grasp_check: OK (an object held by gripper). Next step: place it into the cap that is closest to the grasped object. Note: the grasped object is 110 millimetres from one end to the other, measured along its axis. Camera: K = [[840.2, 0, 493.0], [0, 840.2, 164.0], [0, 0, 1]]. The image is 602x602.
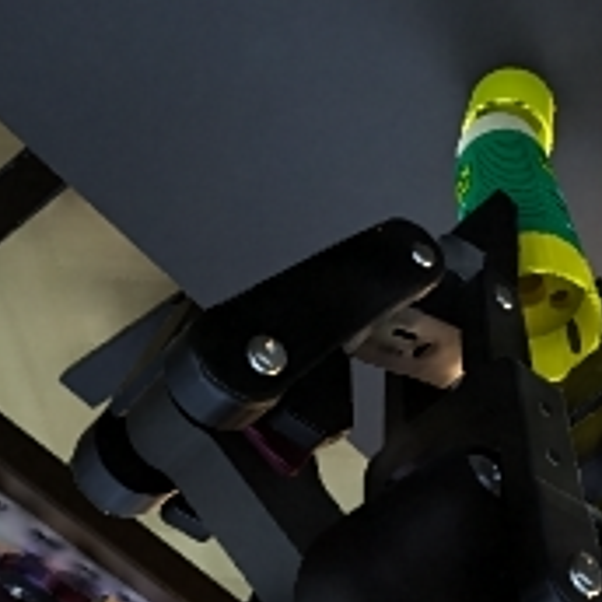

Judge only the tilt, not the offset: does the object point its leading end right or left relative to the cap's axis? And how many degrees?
9° left

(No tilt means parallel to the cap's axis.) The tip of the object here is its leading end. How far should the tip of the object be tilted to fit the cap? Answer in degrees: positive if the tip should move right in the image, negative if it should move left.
+9°

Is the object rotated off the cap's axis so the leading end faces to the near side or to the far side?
Far side

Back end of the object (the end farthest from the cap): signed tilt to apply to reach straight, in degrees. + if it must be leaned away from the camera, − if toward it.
8°

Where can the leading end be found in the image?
(497, 146)

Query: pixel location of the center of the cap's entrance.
(506, 139)

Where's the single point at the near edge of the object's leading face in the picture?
(503, 112)

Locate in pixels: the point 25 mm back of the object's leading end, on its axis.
(503, 175)

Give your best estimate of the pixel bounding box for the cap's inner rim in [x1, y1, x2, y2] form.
[465, 102, 546, 175]

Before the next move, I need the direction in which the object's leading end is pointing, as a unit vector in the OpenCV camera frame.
[-0.07, -0.37, 0.93]

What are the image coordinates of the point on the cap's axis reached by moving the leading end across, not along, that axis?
(505, 145)

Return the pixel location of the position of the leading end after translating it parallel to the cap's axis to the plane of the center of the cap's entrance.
(498, 140)
